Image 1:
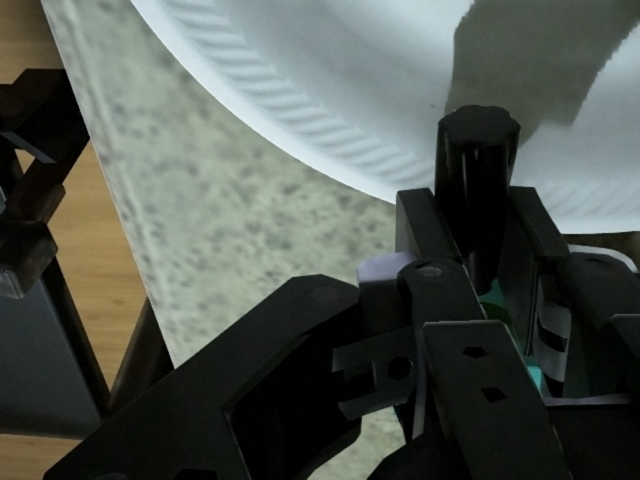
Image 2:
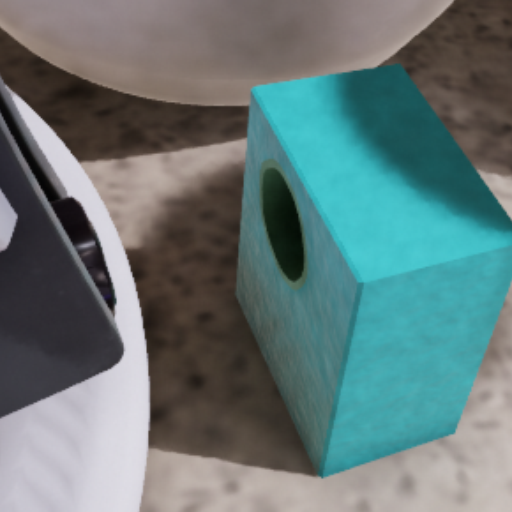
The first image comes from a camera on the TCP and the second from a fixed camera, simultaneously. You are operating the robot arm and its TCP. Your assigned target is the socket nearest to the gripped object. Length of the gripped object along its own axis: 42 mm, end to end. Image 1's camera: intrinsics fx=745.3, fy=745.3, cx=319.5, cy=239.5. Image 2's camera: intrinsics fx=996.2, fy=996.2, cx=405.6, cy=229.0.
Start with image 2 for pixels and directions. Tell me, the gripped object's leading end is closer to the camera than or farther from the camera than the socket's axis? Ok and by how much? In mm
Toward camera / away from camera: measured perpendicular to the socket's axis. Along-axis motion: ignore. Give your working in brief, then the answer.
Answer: Image 2: leading end at x=101, y=257, socket at x=281, y=224
Image 1: leading end at x=461, y=279, socket at x=485, y=325
Let g be the gap along the axis, d the offset away from image 2's camera, and s the offset downward in image 2
s ≈ -0.8 mm
In image 2 it looks 22.5 mm out along the axis: 0.95 g + 0.3 d = 22.5
In image 1 it looks -6.8 mm across the axis (right is positive): 0.55 d - 0.83 s = -6.8
Solving: g = 28.0 mm, d = -13.6 mm
=> 13.6 mm closer
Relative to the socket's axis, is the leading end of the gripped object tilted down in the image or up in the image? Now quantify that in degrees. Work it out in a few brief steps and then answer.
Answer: Leading end at x=101, y=257
10 mm back along its center line: x=18, y=280
If it were straight, that would be at x=17, y=276
The difference has a component of 4.5 px down in the image
At about 8.33 px/mm, that's 4.5 / 8.33 = 0.5 mm
Its back end leans asin(0.5 / 10) = 3° that way, so its leading end points up in the image
=> 3° up
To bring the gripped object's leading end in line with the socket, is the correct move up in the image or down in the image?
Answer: down
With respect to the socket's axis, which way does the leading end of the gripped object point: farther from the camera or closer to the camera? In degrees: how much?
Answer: 4° closer
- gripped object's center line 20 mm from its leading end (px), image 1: x=467, y=209
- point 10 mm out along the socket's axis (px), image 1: x=489, y=299
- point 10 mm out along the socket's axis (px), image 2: x=216, y=238
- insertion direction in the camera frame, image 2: [0.89, -0.21, 0.41]
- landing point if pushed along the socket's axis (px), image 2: x=310, y=212
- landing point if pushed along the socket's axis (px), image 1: x=454, y=354
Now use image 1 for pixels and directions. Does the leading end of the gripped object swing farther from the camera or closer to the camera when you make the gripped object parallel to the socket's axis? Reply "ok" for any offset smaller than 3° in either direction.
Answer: farther
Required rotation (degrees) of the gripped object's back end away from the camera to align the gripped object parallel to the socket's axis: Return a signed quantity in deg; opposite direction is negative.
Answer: -5
